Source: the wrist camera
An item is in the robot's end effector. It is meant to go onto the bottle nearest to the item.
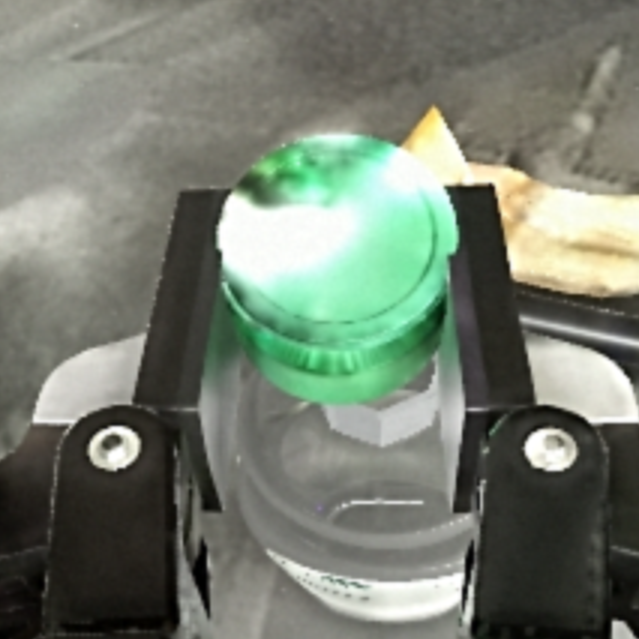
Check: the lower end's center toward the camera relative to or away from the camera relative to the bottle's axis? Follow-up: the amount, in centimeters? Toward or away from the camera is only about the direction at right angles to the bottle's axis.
0.3 cm toward

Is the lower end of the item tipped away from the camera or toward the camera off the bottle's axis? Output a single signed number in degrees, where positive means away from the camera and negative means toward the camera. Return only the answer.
0

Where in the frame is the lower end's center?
[340, 302]

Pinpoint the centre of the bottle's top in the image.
[377, 347]

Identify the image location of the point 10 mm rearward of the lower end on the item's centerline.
[337, 269]

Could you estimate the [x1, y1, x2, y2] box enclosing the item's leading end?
[233, 208, 449, 405]

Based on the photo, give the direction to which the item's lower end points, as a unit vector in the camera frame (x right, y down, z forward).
[0.07, 0.52, 0.85]

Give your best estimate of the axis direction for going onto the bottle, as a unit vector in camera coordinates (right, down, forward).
[0.10, 0.52, 0.85]

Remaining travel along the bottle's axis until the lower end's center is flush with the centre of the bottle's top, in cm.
2.5 cm

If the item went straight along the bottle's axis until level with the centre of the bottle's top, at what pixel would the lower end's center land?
[349, 364]

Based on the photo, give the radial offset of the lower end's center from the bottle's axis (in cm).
0.6
